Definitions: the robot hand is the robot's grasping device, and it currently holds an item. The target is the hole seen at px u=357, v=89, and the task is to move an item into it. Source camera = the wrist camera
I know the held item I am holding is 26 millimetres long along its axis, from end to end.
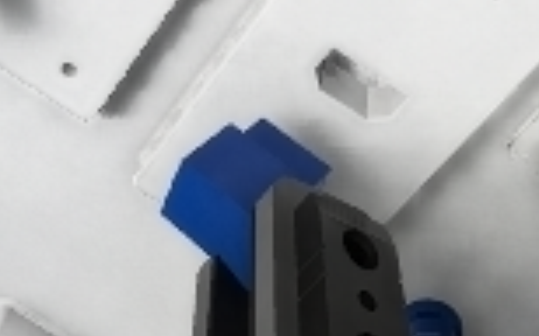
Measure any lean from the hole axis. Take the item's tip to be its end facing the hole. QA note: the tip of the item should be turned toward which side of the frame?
Left
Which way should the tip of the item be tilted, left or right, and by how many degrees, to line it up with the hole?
Left, 21.3 degrees
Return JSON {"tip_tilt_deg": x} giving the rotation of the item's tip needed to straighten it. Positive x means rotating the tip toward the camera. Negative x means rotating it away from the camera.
{"tip_tilt_deg": 11.0}
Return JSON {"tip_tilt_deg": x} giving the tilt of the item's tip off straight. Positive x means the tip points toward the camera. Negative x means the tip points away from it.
{"tip_tilt_deg": -11.0}
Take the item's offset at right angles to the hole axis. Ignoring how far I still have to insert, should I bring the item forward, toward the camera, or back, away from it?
I should bring it forward.
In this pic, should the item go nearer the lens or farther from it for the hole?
Nearer
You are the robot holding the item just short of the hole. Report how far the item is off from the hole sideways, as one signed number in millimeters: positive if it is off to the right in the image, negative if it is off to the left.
-12 mm
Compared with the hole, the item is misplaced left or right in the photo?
Left
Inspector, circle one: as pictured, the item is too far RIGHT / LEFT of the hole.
Left
